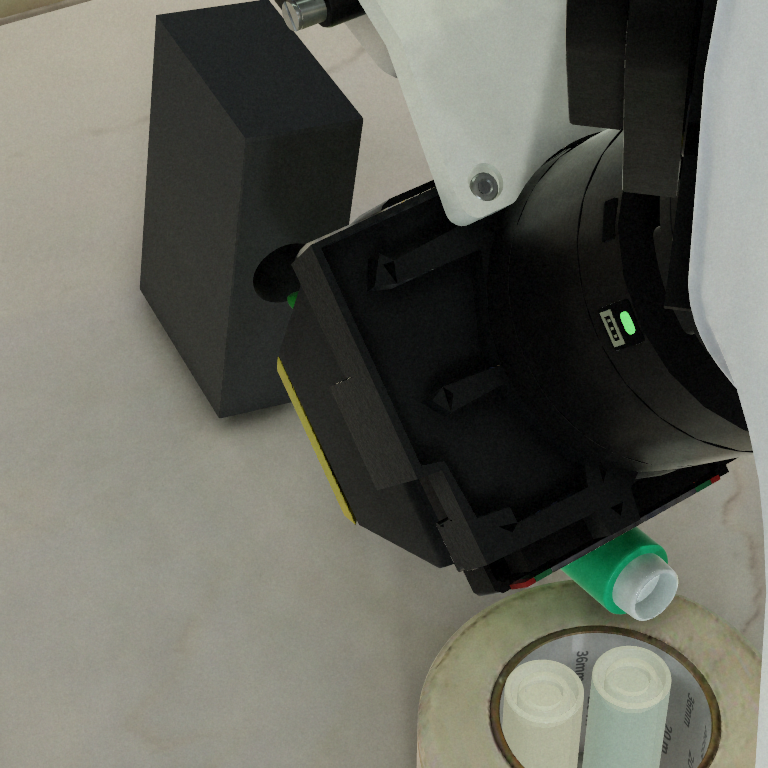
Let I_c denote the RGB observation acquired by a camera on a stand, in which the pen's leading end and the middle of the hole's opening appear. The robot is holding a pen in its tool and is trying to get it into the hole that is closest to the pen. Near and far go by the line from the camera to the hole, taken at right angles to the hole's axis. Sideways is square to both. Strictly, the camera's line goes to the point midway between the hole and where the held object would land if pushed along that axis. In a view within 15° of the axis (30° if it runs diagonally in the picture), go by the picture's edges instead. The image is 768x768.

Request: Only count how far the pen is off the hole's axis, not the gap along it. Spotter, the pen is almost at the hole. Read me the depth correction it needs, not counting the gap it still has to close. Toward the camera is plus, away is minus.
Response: +3.1 mm

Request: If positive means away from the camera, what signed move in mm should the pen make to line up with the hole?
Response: -3.1 mm

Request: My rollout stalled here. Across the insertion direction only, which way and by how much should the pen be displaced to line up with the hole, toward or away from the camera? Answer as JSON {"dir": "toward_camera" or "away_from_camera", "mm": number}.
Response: {"dir": "toward_camera", "mm": 3.1}

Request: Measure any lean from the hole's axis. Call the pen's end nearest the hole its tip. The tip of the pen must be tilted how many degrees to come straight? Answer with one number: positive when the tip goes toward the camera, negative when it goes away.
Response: +2.6°

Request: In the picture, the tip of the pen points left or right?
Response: left

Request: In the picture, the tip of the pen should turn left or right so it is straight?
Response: right

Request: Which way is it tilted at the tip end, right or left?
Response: left
